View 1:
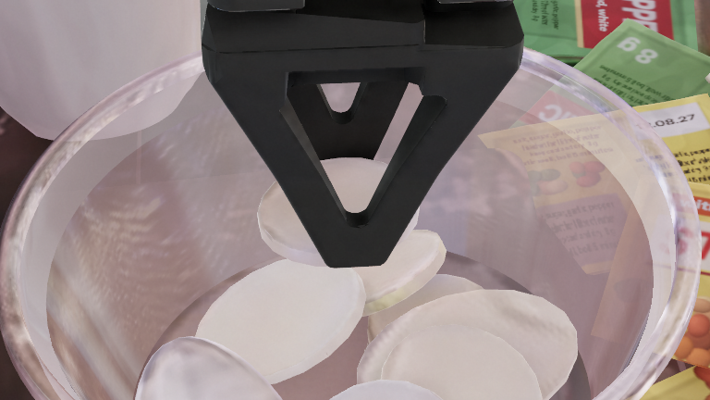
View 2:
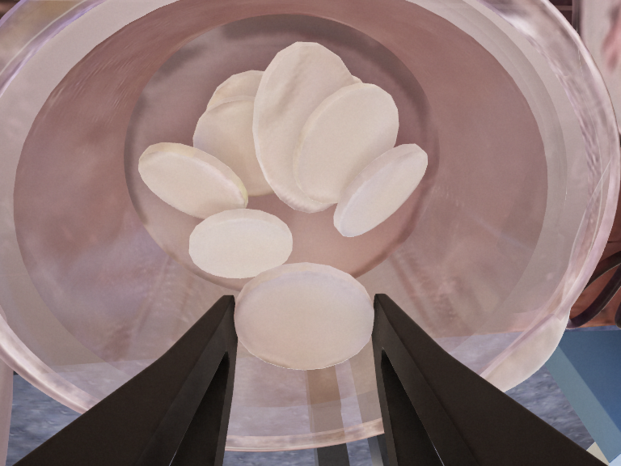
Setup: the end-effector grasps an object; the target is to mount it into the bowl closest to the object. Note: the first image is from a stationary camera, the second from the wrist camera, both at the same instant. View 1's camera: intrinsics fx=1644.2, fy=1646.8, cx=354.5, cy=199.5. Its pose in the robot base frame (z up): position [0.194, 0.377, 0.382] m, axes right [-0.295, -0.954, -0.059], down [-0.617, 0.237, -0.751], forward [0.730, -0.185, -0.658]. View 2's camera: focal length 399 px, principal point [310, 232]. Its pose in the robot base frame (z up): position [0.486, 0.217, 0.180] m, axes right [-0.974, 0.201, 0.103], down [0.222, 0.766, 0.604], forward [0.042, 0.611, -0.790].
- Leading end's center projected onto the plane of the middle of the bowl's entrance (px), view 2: [303, 307]
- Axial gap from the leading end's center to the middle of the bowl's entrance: 2.4 mm
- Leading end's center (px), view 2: [304, 313]
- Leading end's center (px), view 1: [339, 218]
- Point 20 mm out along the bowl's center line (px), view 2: [307, 364]
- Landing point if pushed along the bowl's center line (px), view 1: [339, 225]
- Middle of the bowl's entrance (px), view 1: [345, 223]
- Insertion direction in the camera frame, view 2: [-0.10, -0.60, 0.79]
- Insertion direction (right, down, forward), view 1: [0.06, 0.75, 0.66]
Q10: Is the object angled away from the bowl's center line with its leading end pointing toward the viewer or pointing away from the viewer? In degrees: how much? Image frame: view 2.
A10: 0°
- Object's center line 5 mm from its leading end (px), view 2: [305, 327]
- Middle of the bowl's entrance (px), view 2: [301, 304]
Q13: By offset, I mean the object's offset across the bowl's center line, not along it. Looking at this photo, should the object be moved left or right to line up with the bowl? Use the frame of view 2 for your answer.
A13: It should be moved left.
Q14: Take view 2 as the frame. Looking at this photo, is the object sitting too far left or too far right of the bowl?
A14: It's sitting too far right.
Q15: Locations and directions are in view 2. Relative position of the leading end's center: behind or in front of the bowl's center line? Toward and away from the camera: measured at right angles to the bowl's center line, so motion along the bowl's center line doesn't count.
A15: Behind
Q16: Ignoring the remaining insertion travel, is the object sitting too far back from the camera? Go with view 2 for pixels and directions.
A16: Yes.
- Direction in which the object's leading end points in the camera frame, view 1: [0.06, 0.79, 0.61]
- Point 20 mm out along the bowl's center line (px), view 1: [340, 163]
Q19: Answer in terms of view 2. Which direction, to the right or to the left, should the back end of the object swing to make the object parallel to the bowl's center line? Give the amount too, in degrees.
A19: 3° right
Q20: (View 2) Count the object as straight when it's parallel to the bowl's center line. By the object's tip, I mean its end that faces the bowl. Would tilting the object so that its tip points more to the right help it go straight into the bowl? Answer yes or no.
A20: no
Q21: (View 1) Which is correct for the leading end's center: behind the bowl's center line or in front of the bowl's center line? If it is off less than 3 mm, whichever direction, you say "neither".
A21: neither
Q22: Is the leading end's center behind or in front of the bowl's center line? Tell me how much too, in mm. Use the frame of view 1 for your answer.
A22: 0.8 mm in front
